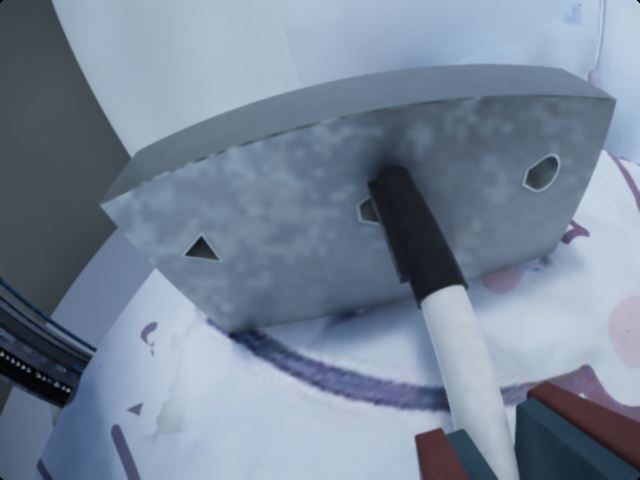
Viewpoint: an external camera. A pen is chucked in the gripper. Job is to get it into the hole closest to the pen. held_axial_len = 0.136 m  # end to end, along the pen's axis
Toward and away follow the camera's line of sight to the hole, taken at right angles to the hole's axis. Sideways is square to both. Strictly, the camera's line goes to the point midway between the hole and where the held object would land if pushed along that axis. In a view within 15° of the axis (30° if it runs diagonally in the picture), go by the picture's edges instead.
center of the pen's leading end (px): x=388, y=180
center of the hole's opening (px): x=388, y=206
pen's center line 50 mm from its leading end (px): x=463, y=377
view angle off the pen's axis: 45°
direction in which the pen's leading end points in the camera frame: [-0.14, -0.79, 0.60]
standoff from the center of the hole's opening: 2 mm
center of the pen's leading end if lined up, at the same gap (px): x=390, y=210
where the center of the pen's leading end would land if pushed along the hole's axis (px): x=386, y=175
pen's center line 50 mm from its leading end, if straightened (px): x=467, y=373

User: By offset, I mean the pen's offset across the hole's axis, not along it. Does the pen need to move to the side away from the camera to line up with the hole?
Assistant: Yes

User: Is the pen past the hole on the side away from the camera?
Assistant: No

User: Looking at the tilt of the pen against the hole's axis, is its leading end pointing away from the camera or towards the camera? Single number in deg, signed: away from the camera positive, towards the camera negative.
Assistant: -6

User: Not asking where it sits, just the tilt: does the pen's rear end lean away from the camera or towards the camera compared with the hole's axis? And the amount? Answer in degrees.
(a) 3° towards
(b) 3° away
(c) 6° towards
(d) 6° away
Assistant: d
